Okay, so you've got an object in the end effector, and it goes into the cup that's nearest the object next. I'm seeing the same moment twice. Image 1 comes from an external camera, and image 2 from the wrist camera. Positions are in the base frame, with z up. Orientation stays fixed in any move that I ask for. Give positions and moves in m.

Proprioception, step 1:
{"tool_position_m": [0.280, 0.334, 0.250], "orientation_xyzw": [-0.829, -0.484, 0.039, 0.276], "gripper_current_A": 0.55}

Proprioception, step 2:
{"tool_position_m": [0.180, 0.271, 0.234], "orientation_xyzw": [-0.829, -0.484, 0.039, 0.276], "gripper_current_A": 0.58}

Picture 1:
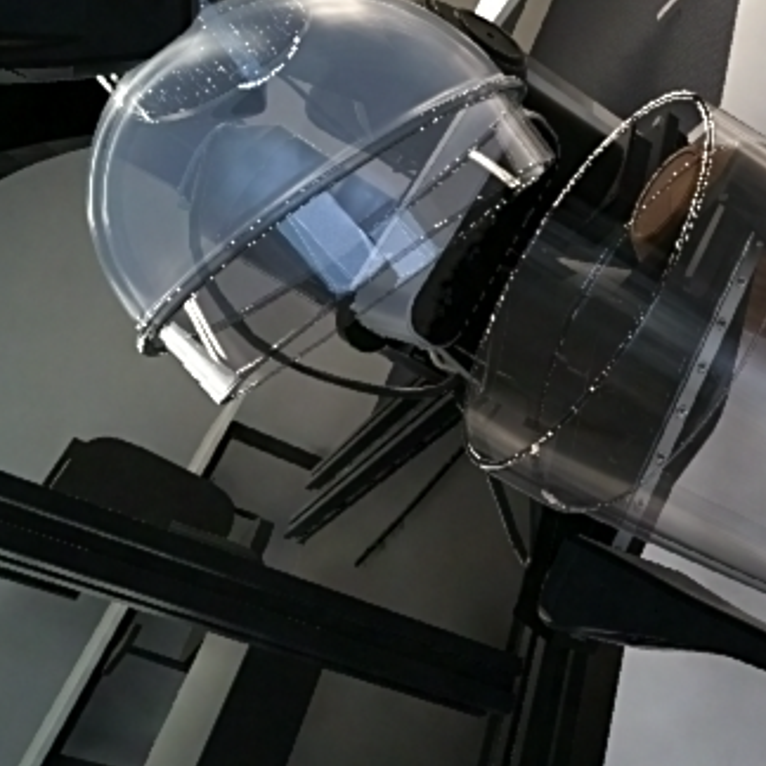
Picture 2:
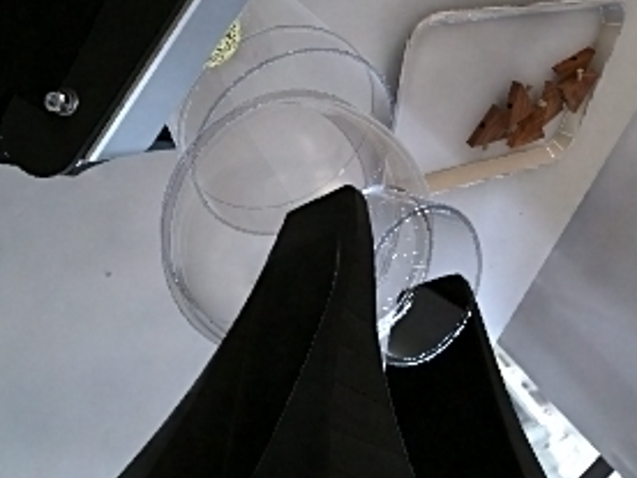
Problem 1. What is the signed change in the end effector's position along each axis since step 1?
[-0.100, -0.063, -0.016]
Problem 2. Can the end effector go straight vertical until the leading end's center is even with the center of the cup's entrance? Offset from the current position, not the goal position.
[0.000, 0.000, -0.027]
